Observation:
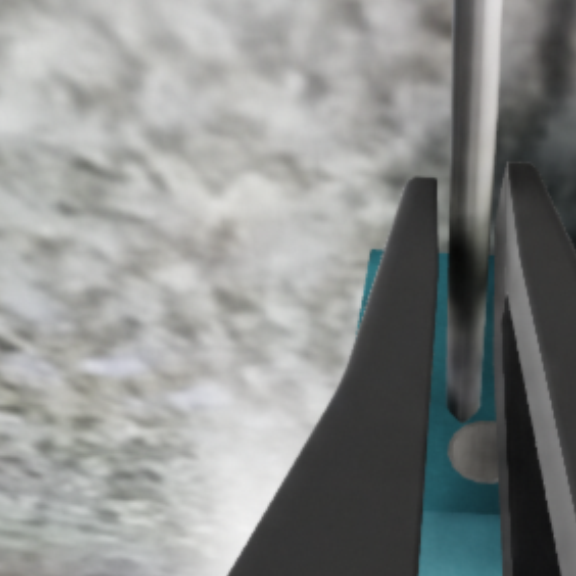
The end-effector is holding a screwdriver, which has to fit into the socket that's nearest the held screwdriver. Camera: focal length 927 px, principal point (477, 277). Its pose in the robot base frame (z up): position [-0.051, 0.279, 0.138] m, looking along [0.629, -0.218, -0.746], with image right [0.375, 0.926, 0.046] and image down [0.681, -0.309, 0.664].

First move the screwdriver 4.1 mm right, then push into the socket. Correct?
Not yet. Swing the screwdriver's back end 7° to the far side, pivoting on its leading end. Then make that move, and guide it straight in.
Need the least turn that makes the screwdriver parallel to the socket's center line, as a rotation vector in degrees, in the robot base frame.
[-3, -7, -1]
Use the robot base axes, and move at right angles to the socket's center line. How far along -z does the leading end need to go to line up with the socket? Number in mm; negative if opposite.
-1.8
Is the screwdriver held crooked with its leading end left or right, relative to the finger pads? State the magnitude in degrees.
3° right
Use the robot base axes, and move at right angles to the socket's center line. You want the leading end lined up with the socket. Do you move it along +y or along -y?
+y
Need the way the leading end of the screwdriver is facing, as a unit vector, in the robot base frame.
[0.91, -0.40, -0.13]
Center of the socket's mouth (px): (486, 451)
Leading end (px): (462, 420)
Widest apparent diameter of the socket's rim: 68 px
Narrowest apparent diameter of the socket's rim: 54 px
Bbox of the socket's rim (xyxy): [452, 424, 520, 479]
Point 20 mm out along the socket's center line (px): (494, 362)
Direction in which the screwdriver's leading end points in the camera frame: [-0.03, 0.66, 0.75]
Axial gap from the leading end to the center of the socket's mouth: 5.2 mm
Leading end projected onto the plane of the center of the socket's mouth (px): (461, 442)
